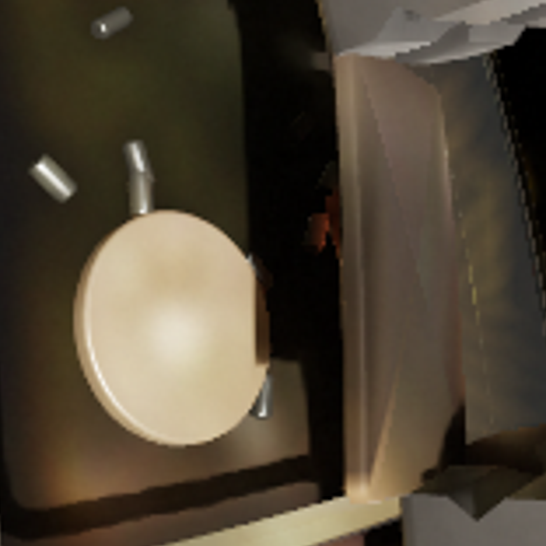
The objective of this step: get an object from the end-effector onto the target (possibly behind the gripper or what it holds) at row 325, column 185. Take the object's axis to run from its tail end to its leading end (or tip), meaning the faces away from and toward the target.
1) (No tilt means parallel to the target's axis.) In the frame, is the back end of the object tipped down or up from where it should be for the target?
down
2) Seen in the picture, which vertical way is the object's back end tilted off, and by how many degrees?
Down, 6°
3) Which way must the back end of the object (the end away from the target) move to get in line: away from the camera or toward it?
Toward it
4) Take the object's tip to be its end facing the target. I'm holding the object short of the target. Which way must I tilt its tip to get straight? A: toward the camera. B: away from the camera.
B
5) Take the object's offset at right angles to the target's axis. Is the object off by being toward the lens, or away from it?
Away from the lens, 2 mm.
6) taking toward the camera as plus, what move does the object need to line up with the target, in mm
+2 mm
